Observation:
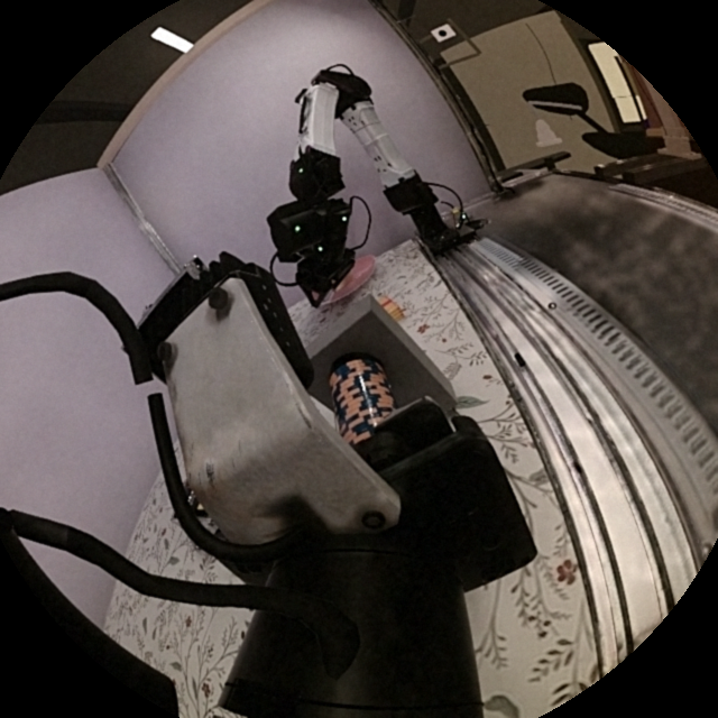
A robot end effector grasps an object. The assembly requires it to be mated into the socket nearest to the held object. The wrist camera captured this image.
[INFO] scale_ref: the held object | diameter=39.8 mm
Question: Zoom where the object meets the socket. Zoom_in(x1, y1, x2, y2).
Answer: zoom_in(310, 330, 450, 470)
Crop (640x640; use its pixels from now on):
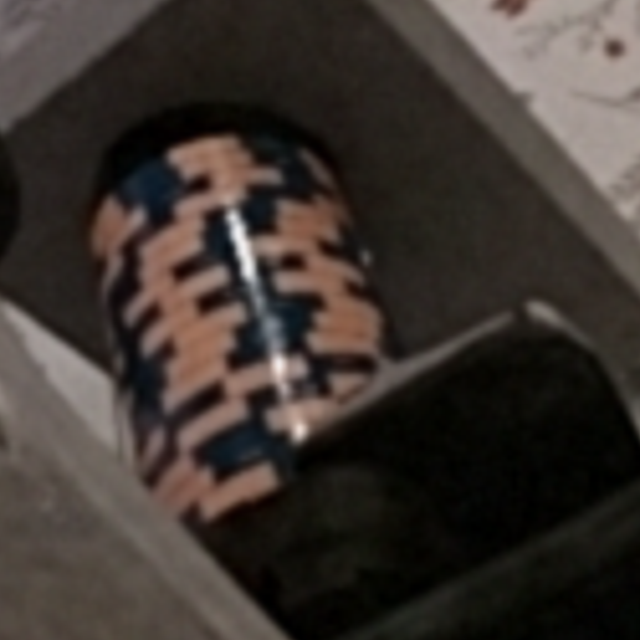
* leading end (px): (217,232)
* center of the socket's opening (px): (218,209)
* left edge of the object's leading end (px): (90,251)
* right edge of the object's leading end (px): (340,214)
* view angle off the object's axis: 47°
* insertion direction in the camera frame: [0.01, -0.58, 0.82]
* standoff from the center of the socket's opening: 6.0 mm
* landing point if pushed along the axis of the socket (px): (218,208)
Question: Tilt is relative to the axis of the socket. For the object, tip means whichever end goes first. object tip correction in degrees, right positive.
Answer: 14
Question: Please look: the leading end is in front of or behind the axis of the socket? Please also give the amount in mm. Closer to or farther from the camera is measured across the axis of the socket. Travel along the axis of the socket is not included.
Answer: in front, 0.2 mm
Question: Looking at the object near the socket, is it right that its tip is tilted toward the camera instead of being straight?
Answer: Yes
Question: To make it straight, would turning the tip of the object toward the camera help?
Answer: No
